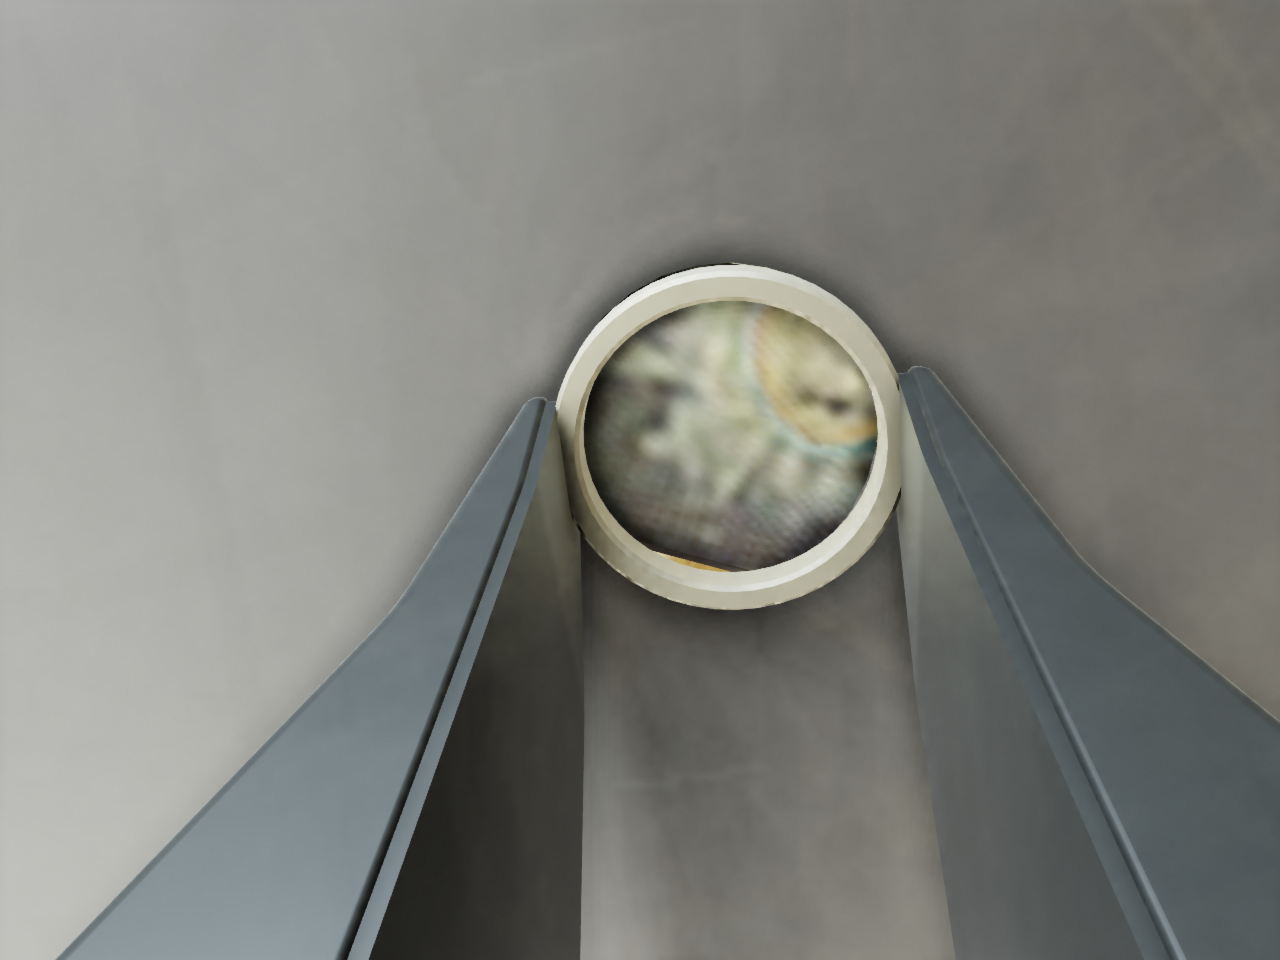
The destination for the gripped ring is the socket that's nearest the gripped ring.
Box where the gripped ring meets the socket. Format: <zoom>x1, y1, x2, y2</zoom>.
<zoom>330, 110, 930, 710</zoom>
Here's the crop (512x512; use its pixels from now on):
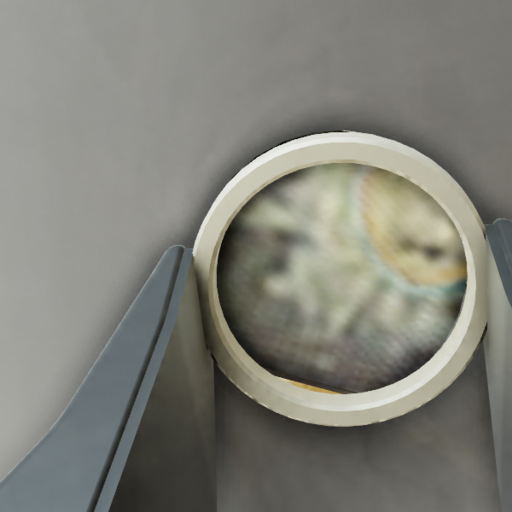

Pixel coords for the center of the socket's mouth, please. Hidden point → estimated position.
[336, 275]

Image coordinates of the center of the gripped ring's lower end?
[340, 280]

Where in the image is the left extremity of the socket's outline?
[192, 277]

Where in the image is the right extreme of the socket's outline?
[475, 273]

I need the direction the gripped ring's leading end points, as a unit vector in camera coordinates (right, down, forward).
[0.08, -0.36, 0.93]

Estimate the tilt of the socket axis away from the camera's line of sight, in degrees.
14°

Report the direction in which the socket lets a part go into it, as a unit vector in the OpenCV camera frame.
[-0.10, -0.20, 0.98]

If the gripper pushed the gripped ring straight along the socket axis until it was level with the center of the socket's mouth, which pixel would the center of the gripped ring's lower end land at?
[332, 274]

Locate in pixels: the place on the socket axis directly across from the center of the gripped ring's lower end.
[344, 281]

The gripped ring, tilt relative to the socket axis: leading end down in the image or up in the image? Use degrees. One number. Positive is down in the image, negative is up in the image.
-10

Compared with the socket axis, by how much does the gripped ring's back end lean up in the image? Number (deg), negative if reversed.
-10

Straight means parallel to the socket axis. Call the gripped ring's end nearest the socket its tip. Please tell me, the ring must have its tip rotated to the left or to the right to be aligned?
To the left.

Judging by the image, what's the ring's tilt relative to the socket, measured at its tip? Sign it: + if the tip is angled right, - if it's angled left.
10°

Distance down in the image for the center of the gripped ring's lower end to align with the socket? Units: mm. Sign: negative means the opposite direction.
0

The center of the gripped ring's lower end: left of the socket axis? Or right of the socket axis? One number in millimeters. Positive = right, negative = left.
0

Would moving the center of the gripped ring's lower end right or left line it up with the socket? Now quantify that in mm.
0 mm
